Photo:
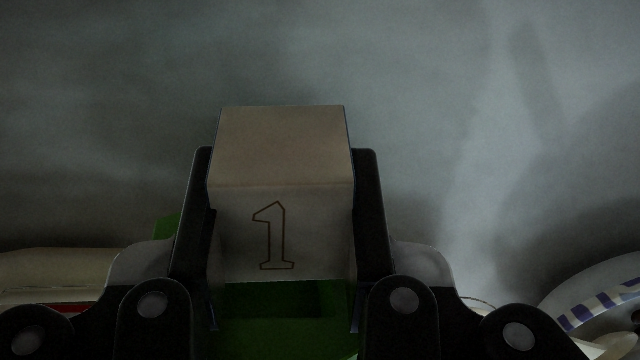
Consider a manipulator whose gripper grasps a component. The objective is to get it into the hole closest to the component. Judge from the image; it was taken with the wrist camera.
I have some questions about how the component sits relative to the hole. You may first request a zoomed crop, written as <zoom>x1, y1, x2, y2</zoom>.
<zoom>170, 70, 460, 360</zoom>
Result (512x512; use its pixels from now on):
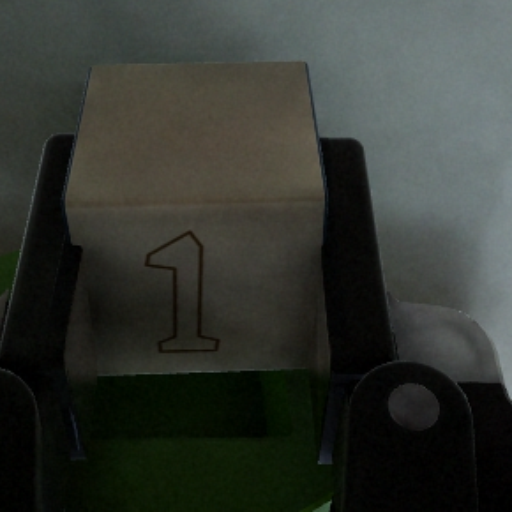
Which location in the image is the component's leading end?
[206, 293]
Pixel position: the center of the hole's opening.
[176, 350]
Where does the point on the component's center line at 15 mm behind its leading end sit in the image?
[202, 214]
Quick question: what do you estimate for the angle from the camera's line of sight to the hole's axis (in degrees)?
42 degrees
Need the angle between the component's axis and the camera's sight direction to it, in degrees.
45 degrees
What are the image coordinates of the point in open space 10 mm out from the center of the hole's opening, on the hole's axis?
[180, 302]
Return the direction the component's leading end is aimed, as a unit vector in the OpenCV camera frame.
[0.00, 0.78, 0.63]
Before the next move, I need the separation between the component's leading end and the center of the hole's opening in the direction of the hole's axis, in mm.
9.6 mm
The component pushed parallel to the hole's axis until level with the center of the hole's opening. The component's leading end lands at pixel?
[201, 339]
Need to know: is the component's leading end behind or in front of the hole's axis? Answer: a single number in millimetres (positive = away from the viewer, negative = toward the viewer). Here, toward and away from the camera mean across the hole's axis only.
2.6
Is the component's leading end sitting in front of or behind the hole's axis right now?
behind
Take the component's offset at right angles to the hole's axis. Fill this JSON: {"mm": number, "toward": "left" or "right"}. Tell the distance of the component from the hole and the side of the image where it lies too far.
{"mm": 3.6, "toward": "right"}
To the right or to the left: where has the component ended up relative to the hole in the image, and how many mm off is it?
To the right, 3.6 mm
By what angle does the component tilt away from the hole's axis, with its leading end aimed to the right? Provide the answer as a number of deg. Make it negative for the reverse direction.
7
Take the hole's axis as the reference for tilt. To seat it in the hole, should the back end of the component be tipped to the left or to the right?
right
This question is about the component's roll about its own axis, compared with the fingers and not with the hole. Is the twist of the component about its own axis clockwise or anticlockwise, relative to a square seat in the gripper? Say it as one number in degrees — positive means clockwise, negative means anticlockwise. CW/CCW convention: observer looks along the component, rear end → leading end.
0
